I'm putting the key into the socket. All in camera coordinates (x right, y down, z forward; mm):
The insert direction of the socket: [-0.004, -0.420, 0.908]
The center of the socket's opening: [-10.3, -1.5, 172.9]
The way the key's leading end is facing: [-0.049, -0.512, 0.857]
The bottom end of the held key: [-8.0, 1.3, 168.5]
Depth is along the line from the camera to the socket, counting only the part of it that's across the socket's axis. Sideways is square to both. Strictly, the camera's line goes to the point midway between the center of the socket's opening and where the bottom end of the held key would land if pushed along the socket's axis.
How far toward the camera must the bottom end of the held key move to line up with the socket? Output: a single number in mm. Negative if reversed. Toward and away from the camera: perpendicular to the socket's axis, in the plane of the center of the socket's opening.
0.4

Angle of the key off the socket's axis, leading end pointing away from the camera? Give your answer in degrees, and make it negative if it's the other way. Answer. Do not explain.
-6

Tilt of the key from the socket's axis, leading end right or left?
left

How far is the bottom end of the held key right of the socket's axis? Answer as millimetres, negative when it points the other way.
2.4
